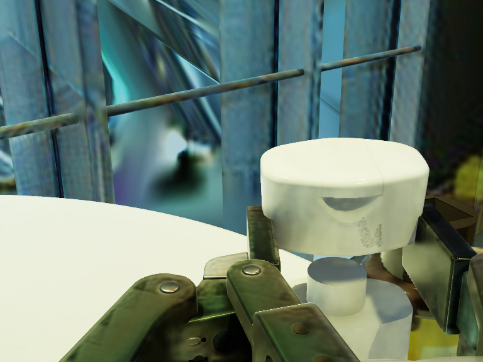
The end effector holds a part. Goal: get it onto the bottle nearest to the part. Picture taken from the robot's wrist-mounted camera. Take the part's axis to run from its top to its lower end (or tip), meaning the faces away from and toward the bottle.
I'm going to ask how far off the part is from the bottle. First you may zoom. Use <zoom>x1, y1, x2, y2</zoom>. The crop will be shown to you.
<zoom>200, 60, 430, 290</zoom>
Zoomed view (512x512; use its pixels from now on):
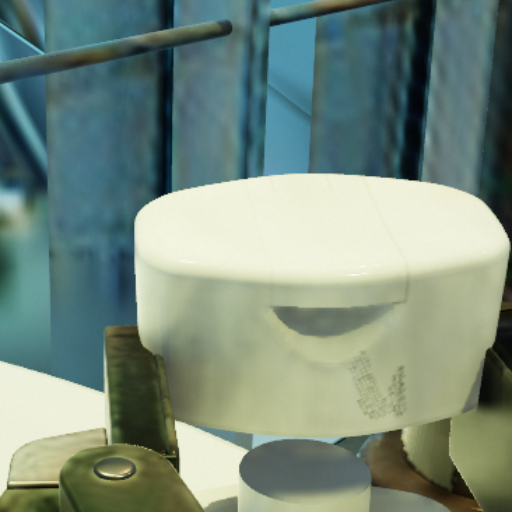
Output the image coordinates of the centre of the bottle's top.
(304, 469)
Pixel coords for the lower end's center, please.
(308, 372)
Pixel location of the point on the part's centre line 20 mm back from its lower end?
(317, 242)
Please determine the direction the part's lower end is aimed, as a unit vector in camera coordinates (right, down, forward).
[0.03, 0.88, 0.48]
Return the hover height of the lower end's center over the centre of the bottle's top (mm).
13.3 mm
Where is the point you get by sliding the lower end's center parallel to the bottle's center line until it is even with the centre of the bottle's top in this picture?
(304, 459)
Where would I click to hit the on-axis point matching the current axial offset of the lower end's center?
(308, 381)
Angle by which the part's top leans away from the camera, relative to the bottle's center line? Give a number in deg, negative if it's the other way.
-8
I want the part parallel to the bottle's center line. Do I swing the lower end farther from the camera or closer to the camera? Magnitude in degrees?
Closer, 8 deg
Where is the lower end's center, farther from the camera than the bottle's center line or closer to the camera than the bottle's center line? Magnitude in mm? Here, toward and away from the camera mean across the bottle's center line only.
Farther, 2.7 mm
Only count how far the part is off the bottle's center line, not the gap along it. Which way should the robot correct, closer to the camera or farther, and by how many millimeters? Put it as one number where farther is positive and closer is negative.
-2.7 mm
